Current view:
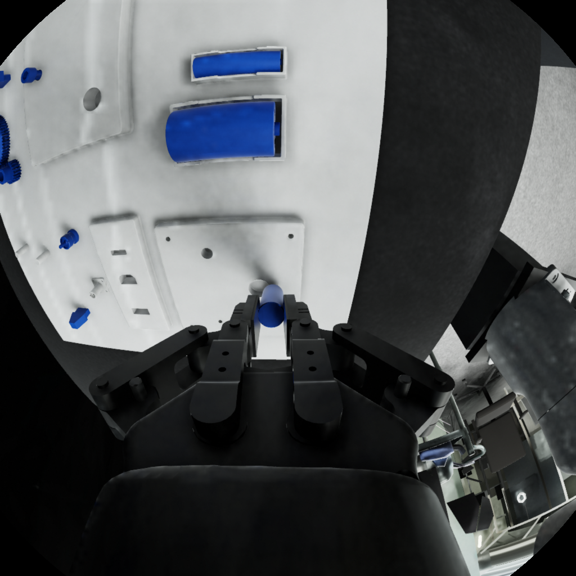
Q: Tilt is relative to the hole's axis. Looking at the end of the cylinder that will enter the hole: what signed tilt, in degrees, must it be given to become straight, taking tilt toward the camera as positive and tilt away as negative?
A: 24.0°
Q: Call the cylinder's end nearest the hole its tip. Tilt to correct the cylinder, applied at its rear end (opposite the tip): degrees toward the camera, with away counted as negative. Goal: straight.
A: -24.0°
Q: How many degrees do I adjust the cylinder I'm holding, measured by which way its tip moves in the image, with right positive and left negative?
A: -1.7°
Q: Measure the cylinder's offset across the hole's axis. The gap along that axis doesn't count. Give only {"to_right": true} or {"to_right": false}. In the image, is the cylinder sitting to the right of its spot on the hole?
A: {"to_right": true}
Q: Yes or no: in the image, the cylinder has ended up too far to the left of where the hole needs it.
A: No
